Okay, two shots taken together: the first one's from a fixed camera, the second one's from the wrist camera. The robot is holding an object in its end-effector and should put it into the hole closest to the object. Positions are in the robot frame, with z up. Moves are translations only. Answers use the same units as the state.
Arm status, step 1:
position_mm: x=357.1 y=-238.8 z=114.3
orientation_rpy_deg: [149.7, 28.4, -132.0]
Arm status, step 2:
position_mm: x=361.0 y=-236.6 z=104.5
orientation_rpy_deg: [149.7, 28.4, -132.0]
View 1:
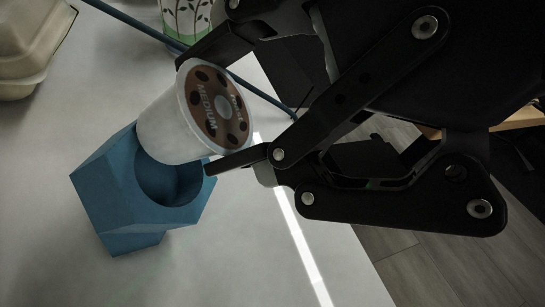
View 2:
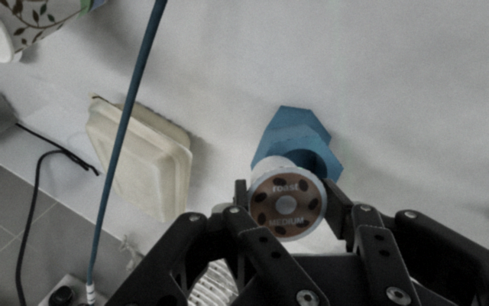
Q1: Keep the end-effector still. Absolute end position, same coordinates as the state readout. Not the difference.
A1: x=361.0 y=-236.6 z=104.5
